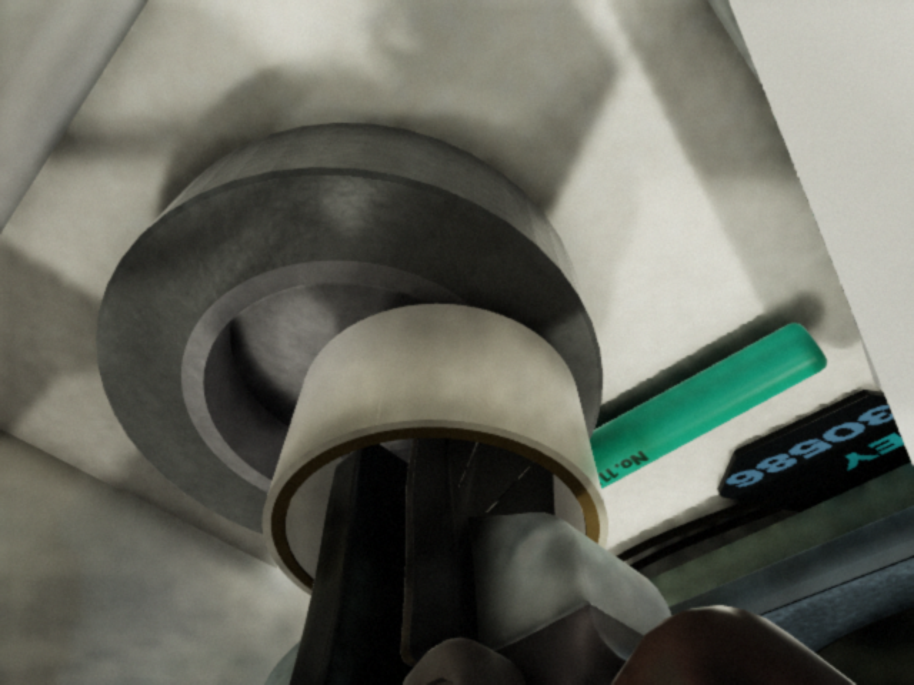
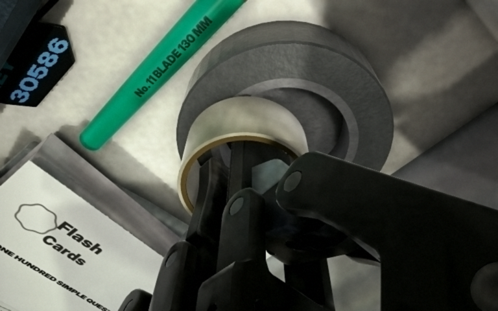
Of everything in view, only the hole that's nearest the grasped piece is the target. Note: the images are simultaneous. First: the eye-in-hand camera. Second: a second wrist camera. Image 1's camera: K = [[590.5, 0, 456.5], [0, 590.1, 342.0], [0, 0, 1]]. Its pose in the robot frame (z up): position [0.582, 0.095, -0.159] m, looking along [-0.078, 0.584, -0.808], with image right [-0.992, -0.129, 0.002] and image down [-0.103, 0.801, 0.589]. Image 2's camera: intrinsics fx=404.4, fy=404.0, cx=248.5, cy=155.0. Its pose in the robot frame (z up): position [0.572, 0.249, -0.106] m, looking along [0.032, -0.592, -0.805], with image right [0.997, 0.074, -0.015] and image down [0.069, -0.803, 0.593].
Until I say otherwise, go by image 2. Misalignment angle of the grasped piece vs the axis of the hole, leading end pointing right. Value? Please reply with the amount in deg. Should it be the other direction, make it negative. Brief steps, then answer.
Leading end at (246, 149)
10 mm back along its center line: (246, 166)
If it were straight, that would be at (246, 166)
The difference has a component of 0.1 px right
At about 2.82 px/mm, that's 0.1 / 2.82 = 0.0 mm
Its tail end leans asin(0.0 / 10) = 0° that way
=> 0

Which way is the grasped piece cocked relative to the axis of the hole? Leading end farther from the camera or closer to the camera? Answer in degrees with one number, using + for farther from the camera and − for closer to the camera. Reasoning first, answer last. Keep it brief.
If it were straight, the grasped piece would be seen about 36° from end-on
It's seen about 35° from end-on
Its tail end leans 36 - 35 = 1° closer to the camera, so its leading end points farther from the camera
=> 1
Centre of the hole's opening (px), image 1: (355, 409)
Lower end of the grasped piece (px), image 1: (440, 419)
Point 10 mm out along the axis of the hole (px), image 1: (346, 454)
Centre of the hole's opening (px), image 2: (283, 145)
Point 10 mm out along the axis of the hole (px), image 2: (285, 161)
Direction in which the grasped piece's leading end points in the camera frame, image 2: [0.01, -0.58, 0.81]
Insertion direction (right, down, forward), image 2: [0.02, -0.59, 0.81]
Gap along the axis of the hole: 2.1 mm
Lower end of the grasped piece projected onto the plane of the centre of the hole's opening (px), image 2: (246, 146)
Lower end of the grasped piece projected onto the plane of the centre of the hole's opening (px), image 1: (440, 410)
